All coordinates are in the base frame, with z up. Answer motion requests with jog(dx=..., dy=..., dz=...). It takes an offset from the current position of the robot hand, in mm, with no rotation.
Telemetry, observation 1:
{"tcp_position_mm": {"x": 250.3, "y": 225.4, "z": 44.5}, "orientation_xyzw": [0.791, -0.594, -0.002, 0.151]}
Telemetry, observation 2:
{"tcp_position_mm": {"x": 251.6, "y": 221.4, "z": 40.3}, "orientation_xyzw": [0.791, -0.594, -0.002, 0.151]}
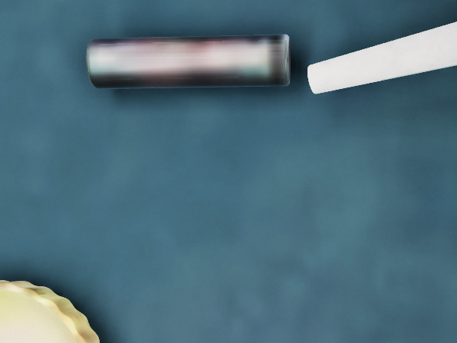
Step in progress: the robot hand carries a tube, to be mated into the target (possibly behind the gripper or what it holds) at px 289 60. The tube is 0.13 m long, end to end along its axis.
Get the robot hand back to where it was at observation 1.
jog(dx=-1.3, dy=4.0, dz=4.2)
